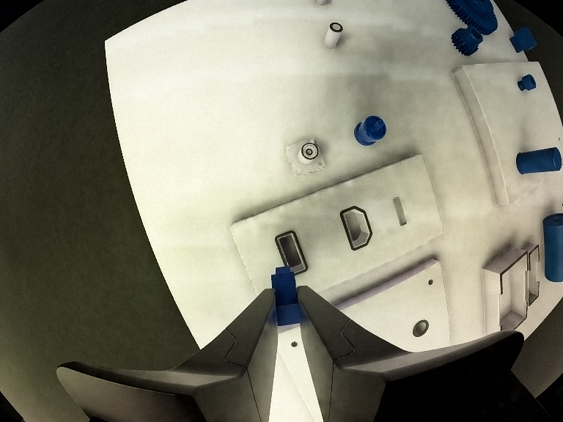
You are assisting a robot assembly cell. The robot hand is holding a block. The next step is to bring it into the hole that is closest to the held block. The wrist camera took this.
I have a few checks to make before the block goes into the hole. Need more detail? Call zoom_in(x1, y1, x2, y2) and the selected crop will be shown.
zoom_in(200, 190, 350, 340)
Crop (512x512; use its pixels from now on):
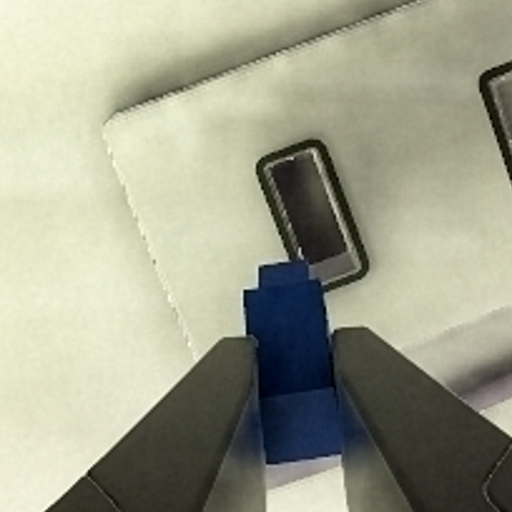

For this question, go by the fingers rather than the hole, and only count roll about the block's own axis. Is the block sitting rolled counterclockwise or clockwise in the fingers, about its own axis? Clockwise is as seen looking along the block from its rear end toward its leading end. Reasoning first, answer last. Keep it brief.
Across its leading end, its midline runs from (270, 323) to (318, 315)
Square in the fingers, that would run from (270, 321) to (318, 317)
So it's rolled about 6° counterclockwise
Answer: counterclockwise

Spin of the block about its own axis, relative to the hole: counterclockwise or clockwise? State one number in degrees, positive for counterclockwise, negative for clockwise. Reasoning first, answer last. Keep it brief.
Across its leading end, its midline runs from (270, 323) to (318, 315)
Matched to the hole, that would run from (271, 327) to (317, 312)
So it's rolled about 10° clockwise
Answer: -10

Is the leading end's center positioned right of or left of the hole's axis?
left

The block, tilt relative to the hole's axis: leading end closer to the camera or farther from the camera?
closer

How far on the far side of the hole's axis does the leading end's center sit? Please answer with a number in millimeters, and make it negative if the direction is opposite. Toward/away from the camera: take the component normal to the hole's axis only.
9.9

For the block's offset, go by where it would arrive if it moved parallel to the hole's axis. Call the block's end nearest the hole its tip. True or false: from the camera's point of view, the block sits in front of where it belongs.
False

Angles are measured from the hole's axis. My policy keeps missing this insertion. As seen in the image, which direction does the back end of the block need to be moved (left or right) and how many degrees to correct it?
Right, 5 degrees
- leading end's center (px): (294, 319)
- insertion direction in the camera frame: [-0.05, -0.04, 1.00]
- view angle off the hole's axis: 13°

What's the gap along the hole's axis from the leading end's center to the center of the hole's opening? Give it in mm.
Can't tell exactly from nearly end-on: roughly 6 to 20 mm. A look from the side would settle it.
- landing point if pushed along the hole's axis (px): (288, 292)
